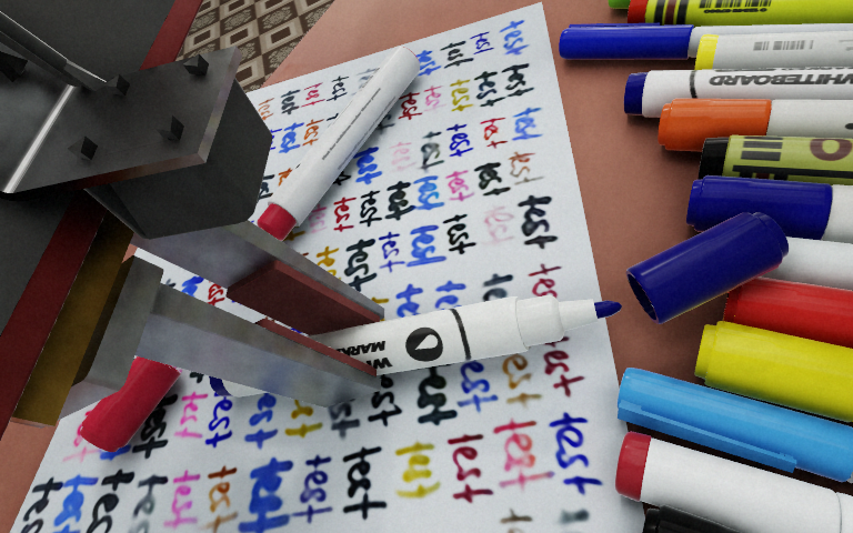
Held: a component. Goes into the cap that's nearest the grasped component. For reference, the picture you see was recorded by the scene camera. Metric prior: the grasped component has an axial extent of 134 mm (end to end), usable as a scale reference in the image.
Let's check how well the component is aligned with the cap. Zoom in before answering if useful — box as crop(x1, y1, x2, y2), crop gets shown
crop(500, 230, 680, 410)
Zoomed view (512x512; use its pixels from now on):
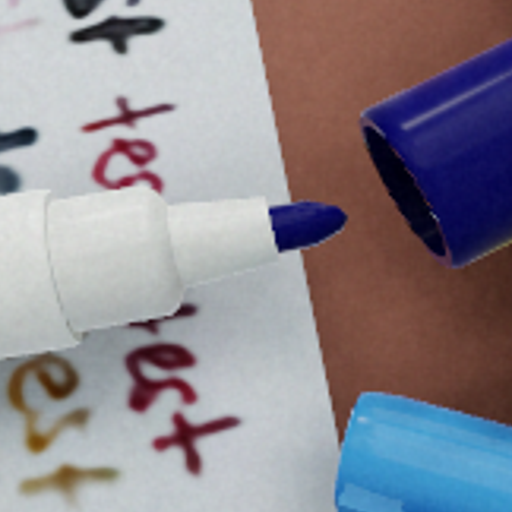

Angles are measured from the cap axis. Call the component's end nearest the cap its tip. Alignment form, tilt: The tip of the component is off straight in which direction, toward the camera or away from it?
The tip is off straight by 8° toward the camera.

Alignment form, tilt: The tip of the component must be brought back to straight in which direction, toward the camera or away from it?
The tip must be brought back 8° away from the camera.

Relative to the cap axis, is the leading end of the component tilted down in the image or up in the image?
Down
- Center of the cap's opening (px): (403, 191)
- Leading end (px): (349, 216)
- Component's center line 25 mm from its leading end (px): (82, 263)
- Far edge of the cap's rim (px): (392, 196)
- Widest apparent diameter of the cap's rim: 152 px
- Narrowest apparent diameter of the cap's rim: 27 px
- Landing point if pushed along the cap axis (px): (403, 190)
